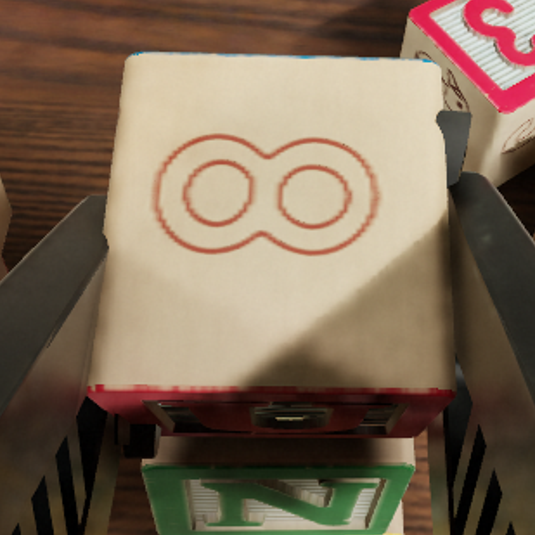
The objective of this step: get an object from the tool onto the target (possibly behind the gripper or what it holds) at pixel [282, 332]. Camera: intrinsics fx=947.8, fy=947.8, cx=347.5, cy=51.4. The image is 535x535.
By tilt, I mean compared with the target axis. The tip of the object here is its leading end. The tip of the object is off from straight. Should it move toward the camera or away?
toward
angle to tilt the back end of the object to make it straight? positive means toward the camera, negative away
-12°
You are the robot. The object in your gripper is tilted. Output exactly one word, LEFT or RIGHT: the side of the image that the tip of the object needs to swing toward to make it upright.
LEFT
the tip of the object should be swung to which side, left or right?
left
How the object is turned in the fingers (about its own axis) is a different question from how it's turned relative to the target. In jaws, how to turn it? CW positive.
-2°
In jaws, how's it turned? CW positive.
+2°
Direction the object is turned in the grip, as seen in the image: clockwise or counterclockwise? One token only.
clockwise
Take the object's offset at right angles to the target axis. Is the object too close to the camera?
No.
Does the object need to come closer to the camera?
Yes.
